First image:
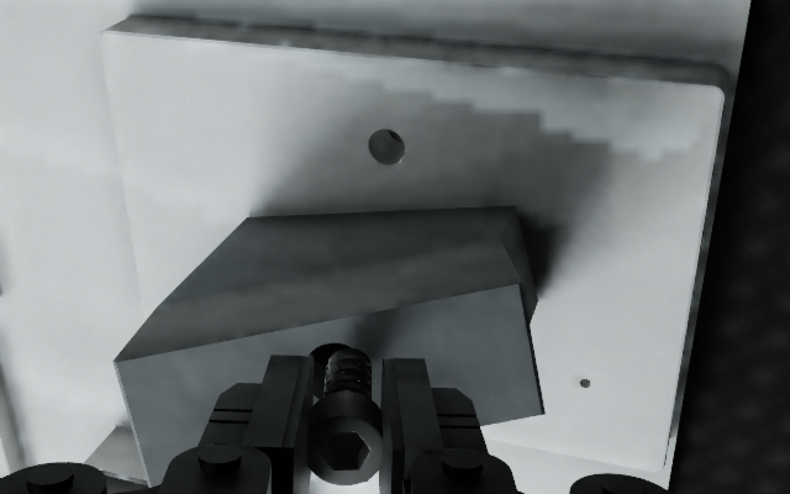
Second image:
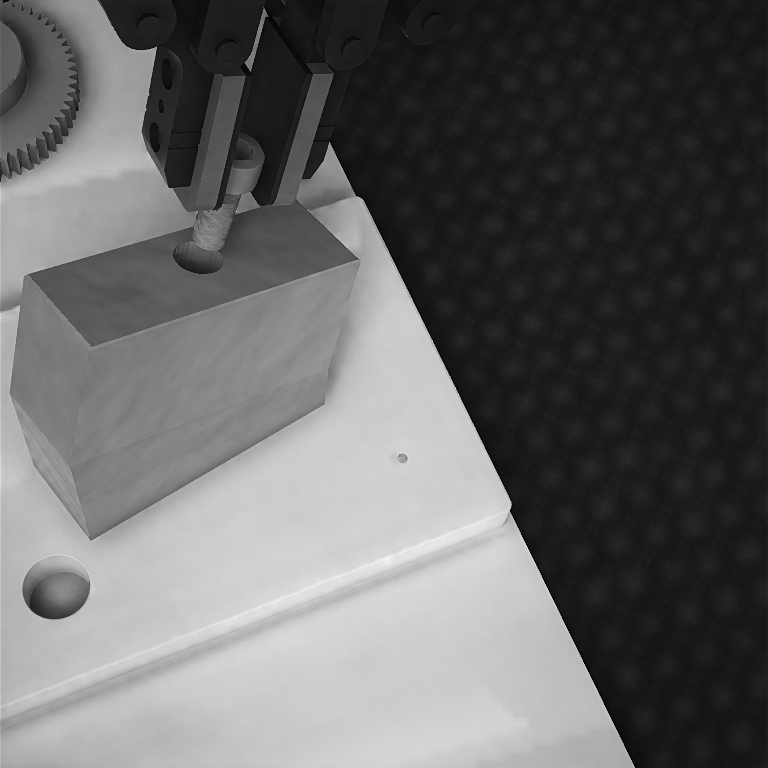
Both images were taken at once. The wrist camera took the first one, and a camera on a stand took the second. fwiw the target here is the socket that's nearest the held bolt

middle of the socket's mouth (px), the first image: (334, 373)
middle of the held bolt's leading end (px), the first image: (349, 367)
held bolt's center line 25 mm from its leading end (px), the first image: (345, 440)
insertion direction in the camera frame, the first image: [-0.01, -0.23, 0.97]
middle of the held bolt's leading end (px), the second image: (207, 238)
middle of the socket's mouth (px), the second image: (198, 257)
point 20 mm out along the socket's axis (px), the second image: (213, 189)
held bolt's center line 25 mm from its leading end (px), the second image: (233, 160)
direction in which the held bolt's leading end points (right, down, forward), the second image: [-0.31, 0.63, 0.71]
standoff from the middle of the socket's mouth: 3.4 mm
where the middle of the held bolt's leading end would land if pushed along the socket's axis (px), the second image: (205, 249)
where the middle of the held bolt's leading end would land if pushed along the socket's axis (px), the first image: (349, 360)
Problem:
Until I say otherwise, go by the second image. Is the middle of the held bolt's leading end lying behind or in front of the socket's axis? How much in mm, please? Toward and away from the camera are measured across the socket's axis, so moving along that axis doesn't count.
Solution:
behind, 3.6 mm
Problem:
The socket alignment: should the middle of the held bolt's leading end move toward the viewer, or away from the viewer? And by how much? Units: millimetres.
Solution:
toward, 3.6 mm
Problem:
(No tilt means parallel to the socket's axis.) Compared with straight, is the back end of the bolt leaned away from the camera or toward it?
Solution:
Toward the camera
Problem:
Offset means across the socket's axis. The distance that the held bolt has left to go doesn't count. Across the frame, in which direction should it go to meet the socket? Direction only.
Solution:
left
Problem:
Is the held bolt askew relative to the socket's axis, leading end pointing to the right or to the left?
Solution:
left
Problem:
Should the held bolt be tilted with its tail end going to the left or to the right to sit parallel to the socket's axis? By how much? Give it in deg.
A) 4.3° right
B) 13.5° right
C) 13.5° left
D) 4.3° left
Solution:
D
